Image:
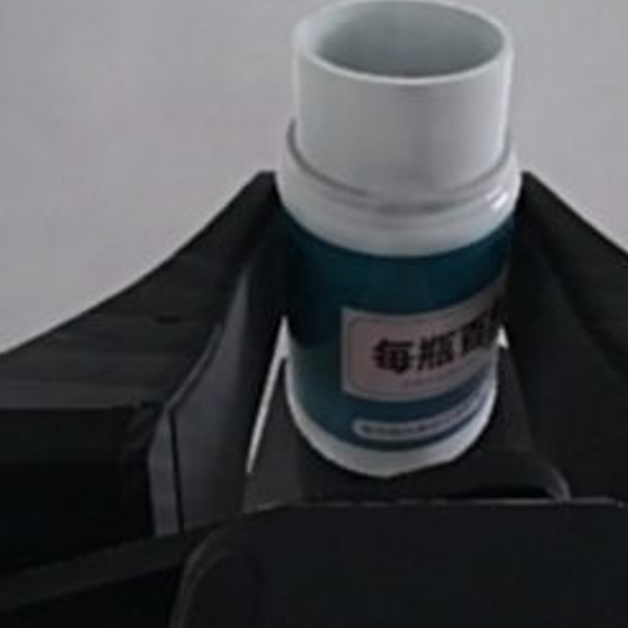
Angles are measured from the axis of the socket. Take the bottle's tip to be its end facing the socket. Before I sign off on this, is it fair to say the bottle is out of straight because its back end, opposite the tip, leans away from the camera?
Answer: Yes
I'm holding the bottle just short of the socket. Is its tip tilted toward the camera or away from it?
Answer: Toward the camera.
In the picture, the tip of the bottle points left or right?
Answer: left
